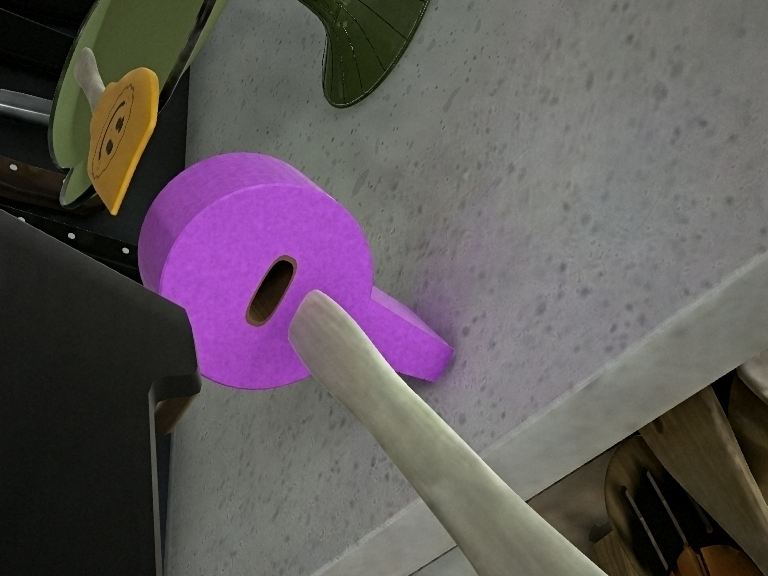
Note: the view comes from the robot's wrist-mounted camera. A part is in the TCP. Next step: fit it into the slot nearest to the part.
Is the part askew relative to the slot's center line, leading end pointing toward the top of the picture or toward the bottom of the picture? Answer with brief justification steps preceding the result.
Leading end at [302, 312]
50 mm back along its center line: [348, 367]
If it were straight, that would be at [360, 383]
The difference has a component of 17.8 px toward the top of the picture
At about 3.33 px/mm, that's 17.8 / 3.33 = 5.3 mm
Its rear end leans asin(5.3 / 50) = 6° that way, so its leading end points toward the bottom of the picture
So: down
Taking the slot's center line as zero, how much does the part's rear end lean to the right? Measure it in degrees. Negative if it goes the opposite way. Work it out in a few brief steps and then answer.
Leading end at [302, 312]
50 mm back along its center line: [348, 367]
If it were straight, that would be at [360, 383]
The difference has a component of 10.9 px to the left
At about 3.58 px/mm, that's 10.9 / 3.58 = 3.0 mm
Its rear end leans asin(3.0 / 50) = 3° that way, so its leading end points to the right
So: -3
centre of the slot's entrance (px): [271, 291]
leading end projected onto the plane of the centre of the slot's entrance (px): [284, 290]
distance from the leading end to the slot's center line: 4.6 mm
